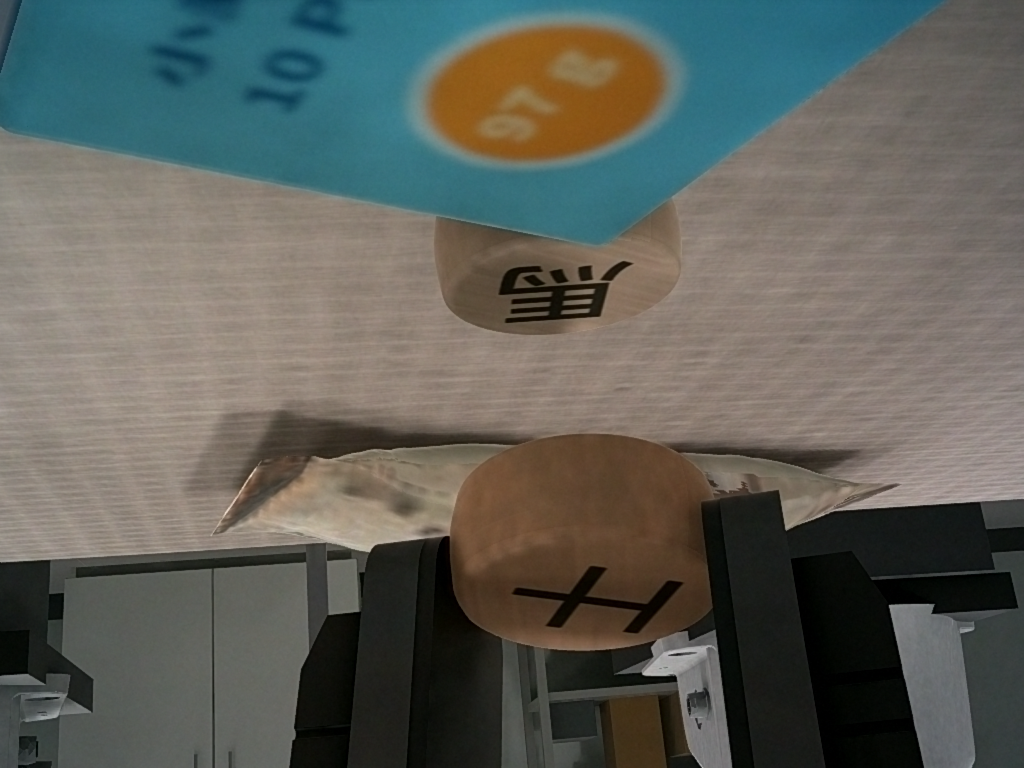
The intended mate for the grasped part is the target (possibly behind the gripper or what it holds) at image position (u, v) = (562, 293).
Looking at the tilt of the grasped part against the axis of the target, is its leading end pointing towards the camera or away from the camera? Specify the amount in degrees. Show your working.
If it were straight, the grasped part would be seen about 77° from end-on
It's seen about 60° from end-on
Its back end leans 77 - 60 = 17° towards the camera, so its leading end points away from the camera
Answer: Away, 17°

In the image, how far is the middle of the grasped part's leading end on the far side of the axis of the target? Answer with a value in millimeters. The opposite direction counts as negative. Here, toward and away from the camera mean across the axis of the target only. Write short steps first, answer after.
Leading end at (583, 499), target at (562, 293)
Gap along the axis ≈ 21.5 mm
Pushed straight on, it lands at (560, 292)
Its miss has a component of 0.4 px towards the camera
Scale that way ≈ 3.93 px/mm
Offset = 0.4 / 3.93 = 0.1 mm
Answer: -0.1

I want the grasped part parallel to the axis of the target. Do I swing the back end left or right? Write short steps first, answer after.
Leading end at (583, 499)
10 mm back along its center line: (587, 595)
If it were straight, that would be at (595, 604)
The difference has a component of 6.4 px left
At about 10.94 px/mm, that's 6.4 / 10.94 = 0.6 mm
Its back end leans asin(0.6 / 10) = 3° that way, so its leading end points right
Answer: Right

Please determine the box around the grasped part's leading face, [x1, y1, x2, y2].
[455, 427, 712, 558]

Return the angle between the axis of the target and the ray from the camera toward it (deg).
67°

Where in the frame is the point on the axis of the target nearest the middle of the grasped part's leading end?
(585, 499)
